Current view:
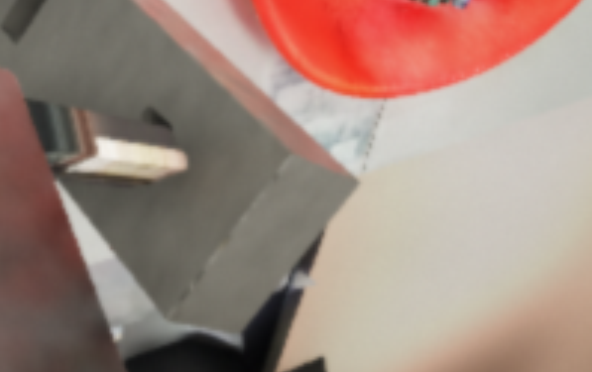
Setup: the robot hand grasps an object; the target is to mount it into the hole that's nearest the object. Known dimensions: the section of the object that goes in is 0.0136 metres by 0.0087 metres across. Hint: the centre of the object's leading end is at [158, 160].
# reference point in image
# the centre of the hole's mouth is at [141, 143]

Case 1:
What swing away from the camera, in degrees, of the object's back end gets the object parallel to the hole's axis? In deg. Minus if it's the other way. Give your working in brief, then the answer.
Leading end at [158, 160]
30 mm back along its center line: [62, 146]
If it were straight, that would be at [52, 122]
The difference has a component of 15.6 px nearer to the camera
At about 3.69 px/mm, that's 15.6 / 3.69 = 4.2 mm
Its back end leans asin(4.2 / 30) = 8° that way, so its leading end points further from the camera
=> 8

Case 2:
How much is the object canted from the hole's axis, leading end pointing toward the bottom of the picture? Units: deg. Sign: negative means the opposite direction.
-7

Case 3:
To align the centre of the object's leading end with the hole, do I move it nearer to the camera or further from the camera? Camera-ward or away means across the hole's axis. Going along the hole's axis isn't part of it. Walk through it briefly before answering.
Leading end at [158, 160], hole at [141, 143]
Gap along the axis ≈ 2.2 mm
Pushed straight in, it lands at [165, 162]
Its miss has a component of 29.4 px nearer to the camera
Scale that way ≈ 3.52 px/mm
Offset = 29.4 / 3.52 = 8.4 mm
=> Further

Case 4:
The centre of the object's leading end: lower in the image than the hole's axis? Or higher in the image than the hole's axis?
Lower

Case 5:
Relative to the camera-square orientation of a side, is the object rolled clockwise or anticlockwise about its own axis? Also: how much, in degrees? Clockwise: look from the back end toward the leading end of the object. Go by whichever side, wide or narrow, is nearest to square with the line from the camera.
Anticlockwise, 26°

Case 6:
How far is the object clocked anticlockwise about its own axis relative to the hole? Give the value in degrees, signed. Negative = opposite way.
-33

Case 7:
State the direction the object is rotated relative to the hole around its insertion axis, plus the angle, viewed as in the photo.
clockwise, 33°

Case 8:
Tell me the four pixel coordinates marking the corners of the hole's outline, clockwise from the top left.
[149, 102], [173, 128], [133, 183], [111, 157]

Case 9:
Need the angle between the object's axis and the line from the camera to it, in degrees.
35°
